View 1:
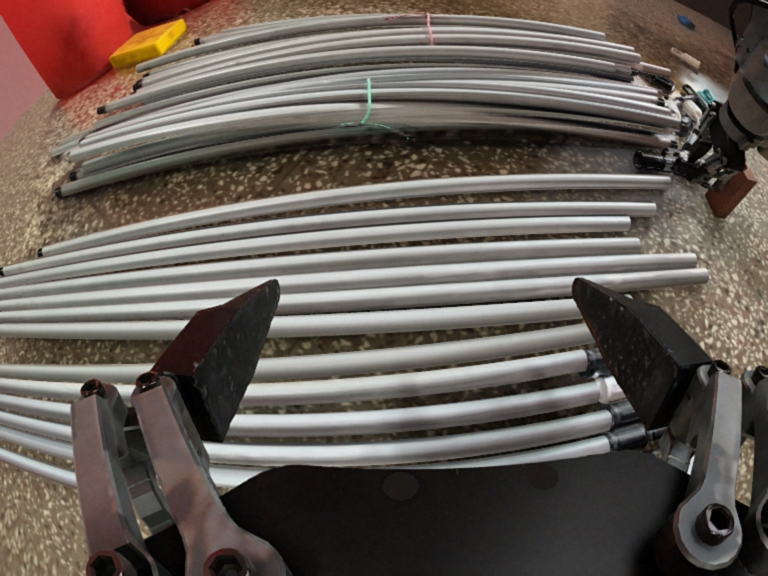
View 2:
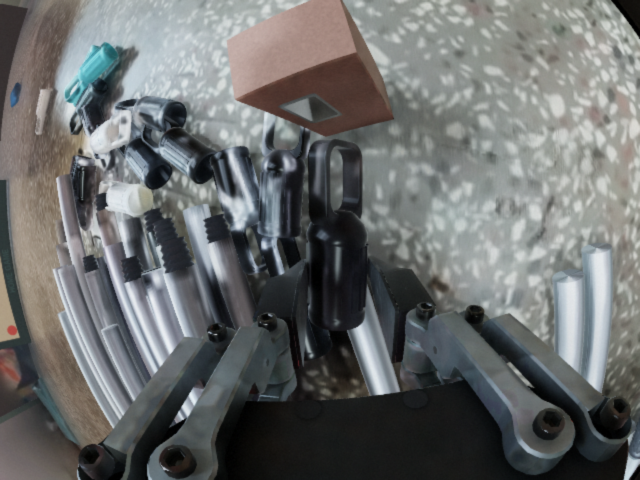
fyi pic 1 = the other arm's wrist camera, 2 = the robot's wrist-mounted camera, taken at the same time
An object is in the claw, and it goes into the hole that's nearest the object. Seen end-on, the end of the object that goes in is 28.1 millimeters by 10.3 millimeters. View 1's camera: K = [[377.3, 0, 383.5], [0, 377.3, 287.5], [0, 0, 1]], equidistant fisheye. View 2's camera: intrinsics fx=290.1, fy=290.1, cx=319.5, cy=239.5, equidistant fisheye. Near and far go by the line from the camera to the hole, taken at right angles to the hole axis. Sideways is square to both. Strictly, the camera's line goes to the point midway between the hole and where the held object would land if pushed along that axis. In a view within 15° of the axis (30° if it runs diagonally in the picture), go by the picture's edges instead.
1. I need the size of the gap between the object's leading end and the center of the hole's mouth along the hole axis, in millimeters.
15.5

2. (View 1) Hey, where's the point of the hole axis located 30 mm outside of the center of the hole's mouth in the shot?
(712, 176)

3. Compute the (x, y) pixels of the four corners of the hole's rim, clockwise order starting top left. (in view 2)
(282, 107), (314, 96), (338, 114), (312, 121)

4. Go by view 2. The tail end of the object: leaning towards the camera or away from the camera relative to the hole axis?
away

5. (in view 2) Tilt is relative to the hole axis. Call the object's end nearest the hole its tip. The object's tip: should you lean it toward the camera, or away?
away

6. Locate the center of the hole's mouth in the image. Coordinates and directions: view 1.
(725, 180)

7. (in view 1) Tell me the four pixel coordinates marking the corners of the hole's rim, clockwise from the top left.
(728, 169), (732, 176), (721, 190), (718, 183)

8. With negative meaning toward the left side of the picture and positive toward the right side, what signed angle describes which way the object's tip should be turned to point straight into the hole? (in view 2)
-13.0°

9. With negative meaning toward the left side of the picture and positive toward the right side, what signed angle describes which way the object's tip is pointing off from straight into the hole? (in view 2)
+13.0°

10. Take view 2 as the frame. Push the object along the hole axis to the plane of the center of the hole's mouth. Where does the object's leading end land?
(329, 108)

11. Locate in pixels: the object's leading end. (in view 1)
(719, 183)

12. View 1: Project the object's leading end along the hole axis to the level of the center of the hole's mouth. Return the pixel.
(725, 184)

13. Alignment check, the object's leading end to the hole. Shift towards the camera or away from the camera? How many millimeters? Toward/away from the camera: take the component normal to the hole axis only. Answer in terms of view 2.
1.9 mm towards

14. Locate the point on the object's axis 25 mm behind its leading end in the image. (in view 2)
(335, 197)

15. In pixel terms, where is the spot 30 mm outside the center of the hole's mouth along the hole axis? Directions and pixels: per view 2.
(327, 176)

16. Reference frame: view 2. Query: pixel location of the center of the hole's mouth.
(313, 110)

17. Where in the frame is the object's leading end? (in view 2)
(336, 141)

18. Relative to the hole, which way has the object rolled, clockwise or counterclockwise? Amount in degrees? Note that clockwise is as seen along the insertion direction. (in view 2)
17.9 degrees counterclockwise

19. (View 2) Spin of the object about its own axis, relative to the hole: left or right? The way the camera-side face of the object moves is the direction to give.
left

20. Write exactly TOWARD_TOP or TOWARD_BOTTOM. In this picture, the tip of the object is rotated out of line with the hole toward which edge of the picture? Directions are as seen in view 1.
TOWARD_BOTTOM

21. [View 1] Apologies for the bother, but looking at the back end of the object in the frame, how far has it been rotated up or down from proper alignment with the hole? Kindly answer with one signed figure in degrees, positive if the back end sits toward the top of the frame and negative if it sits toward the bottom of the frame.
+8.2°

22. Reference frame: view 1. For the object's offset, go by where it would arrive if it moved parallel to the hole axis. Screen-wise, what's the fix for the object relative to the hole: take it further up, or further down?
Take it further up on the screen.

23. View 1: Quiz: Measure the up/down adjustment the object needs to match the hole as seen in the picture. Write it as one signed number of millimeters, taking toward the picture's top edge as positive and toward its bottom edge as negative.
+7.0 mm
